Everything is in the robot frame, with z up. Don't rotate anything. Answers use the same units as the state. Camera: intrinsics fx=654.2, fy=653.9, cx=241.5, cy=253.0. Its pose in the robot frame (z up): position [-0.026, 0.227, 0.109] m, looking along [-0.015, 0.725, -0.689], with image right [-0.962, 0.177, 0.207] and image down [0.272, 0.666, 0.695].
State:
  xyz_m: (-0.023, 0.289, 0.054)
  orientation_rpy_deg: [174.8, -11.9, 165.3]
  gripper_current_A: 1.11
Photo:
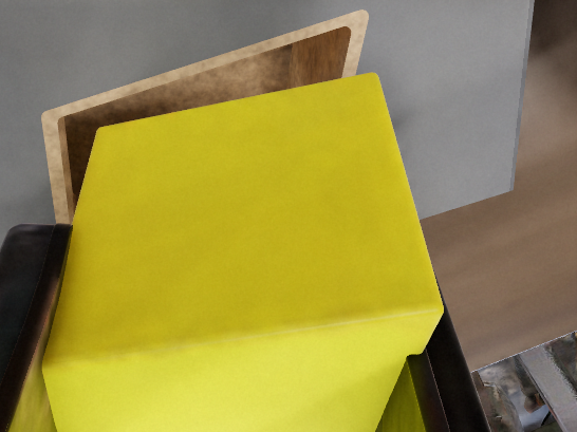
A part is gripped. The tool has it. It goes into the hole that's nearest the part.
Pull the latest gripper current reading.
1.11 A
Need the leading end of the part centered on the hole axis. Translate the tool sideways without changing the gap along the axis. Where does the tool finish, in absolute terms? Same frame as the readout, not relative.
(-0.020, 0.291, 0.054)
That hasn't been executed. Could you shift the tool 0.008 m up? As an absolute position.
(-0.023, 0.289, 0.062)
